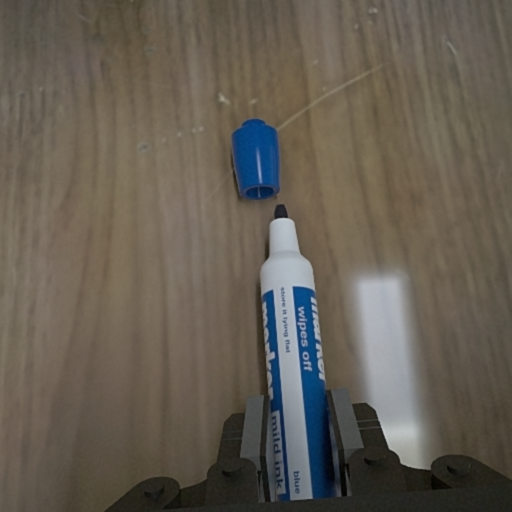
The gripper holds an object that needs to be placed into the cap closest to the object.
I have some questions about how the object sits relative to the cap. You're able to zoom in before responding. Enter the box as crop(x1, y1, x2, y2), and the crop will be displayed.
crop(210, 140, 350, 280)
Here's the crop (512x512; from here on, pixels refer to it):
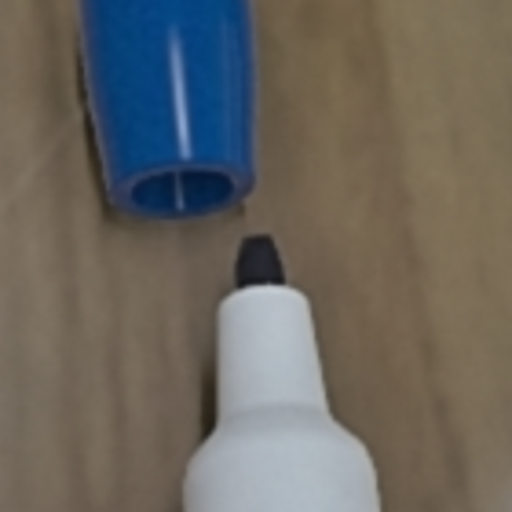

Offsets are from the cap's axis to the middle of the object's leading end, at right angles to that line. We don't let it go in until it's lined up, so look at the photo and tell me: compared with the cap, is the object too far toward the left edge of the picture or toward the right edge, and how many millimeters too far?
Toward the right edge, 6.4 mm

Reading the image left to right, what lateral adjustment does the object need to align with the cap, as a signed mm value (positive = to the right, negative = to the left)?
-6.4 mm

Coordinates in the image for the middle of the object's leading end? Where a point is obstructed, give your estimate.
(250, 230)

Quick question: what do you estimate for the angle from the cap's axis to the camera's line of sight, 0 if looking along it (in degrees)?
68

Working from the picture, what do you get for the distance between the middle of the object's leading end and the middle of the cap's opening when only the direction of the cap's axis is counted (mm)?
7.0

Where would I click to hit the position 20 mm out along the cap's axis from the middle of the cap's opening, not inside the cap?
(199, 378)

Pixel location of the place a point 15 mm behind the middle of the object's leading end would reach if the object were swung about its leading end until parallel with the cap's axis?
(265, 374)

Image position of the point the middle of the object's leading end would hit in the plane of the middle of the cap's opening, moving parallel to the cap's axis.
(243, 165)

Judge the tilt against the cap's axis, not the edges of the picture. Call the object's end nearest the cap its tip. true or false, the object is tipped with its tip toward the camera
false

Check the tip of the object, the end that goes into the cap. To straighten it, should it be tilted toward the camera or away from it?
Toward the camera

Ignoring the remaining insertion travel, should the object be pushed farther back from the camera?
Yes.

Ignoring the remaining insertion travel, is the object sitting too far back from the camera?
No.

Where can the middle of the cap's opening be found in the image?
(182, 191)

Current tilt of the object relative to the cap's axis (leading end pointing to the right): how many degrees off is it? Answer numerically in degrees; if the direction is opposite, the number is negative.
+1

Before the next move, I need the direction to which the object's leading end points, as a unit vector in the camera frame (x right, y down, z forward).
[-0.06, -0.91, 0.41]

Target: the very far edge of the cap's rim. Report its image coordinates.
(184, 211)

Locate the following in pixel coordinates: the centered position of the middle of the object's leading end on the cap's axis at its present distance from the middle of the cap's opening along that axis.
(188, 255)

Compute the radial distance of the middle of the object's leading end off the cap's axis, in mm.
8.3
